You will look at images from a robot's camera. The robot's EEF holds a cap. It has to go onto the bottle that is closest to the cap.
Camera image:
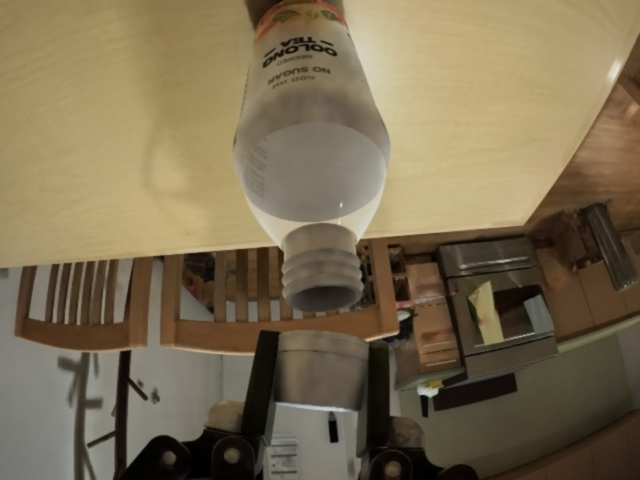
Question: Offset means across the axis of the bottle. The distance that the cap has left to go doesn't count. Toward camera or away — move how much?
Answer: 14.2 mm toward the camera.
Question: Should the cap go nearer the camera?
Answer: Yes
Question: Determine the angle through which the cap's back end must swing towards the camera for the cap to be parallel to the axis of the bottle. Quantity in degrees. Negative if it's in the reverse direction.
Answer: -1
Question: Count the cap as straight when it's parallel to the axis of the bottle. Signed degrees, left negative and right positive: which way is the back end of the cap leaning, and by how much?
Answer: -10°
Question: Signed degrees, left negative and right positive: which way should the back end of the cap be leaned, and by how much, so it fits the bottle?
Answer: +10°
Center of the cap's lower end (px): (323, 343)
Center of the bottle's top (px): (323, 299)
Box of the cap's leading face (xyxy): [277, 329, 370, 353]
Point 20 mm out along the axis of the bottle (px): (328, 360)
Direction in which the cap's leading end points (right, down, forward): [0.10, -0.85, 0.52]
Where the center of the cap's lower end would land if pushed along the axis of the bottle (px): (321, 313)
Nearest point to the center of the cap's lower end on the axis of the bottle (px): (326, 332)
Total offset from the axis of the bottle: 14.3 mm
